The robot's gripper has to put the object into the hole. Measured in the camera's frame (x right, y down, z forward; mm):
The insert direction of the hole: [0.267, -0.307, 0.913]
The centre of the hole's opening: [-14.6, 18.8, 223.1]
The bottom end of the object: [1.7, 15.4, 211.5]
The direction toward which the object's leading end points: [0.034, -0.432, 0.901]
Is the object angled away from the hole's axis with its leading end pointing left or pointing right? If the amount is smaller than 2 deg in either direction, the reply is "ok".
Left
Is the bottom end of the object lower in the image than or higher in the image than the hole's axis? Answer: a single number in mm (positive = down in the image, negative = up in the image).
-6.9
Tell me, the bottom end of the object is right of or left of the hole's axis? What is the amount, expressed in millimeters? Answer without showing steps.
18.4 mm right
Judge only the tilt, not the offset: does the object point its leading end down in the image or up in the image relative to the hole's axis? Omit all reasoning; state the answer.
Up
